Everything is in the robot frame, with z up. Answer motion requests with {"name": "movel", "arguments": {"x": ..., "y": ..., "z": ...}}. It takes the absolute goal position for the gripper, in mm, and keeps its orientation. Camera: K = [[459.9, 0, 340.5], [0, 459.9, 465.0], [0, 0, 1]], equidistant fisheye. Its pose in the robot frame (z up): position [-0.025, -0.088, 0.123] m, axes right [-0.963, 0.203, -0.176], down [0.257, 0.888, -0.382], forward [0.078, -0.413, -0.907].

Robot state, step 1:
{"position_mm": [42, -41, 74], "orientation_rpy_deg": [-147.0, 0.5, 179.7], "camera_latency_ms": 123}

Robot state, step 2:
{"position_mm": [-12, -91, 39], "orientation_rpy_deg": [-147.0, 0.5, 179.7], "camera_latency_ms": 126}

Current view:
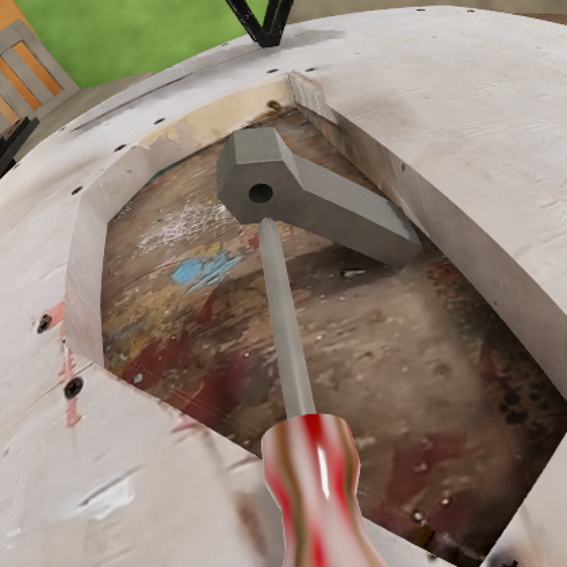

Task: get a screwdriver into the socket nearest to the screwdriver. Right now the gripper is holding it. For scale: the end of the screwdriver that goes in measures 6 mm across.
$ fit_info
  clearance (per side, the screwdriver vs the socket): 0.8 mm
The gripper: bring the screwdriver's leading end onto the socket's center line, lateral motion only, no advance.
{"name": "movel", "arguments": {"x": -12, "y": -91, "z": 42}}
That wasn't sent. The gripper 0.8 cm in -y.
{"name": "movel", "arguments": {"x": -12, "y": -99, "z": 39}}
